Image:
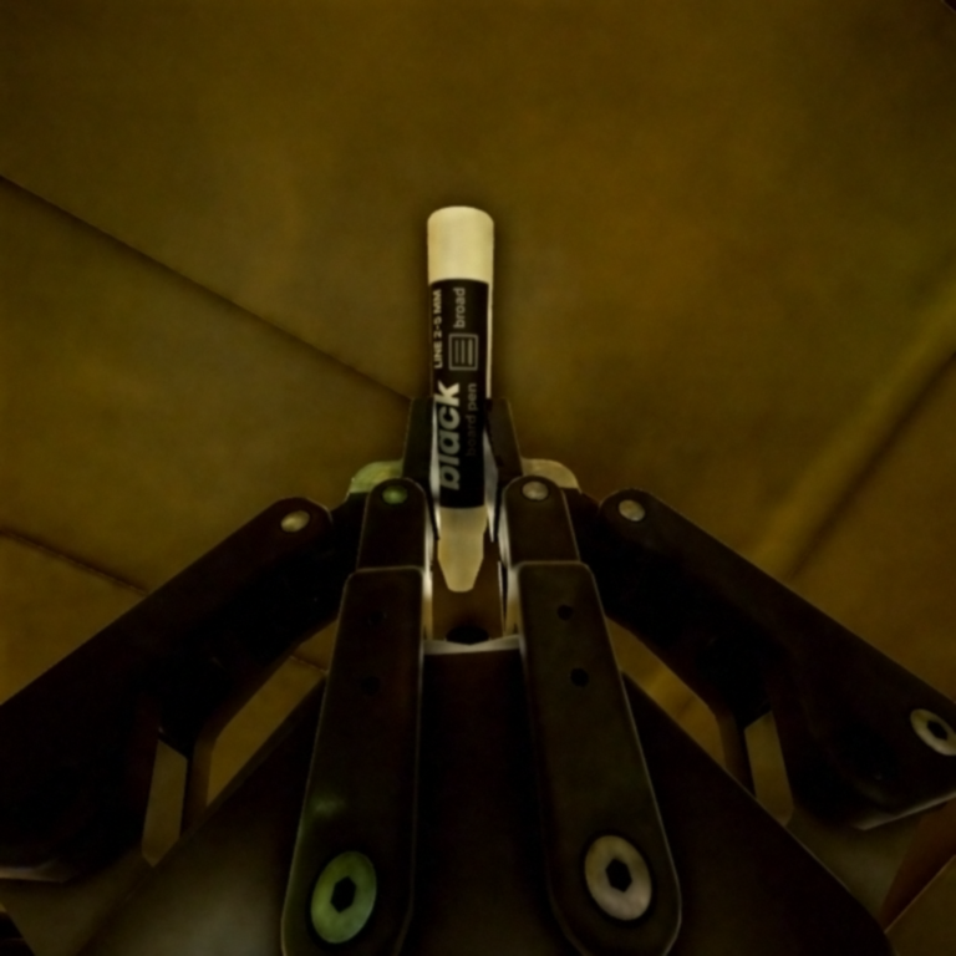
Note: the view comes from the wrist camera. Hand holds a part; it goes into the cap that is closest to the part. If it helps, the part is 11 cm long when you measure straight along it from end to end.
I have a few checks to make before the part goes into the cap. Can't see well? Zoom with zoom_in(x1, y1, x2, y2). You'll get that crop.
zoom_in(310, 470, 580, 740)
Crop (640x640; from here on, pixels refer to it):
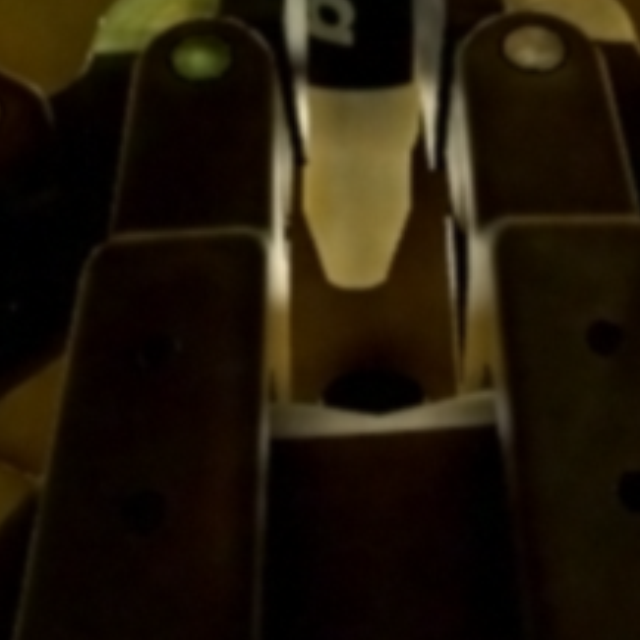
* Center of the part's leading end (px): [356, 275]
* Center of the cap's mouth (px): [373, 397]
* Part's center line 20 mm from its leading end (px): [356, 136]
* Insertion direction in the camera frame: [-0.01, 0.98, 0.18]
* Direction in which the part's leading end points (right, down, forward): [-0.01, 0.98, 0.18]
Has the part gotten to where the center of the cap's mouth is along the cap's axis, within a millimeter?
No
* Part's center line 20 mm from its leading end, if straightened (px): [357, 136]
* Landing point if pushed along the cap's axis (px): [356, 404]
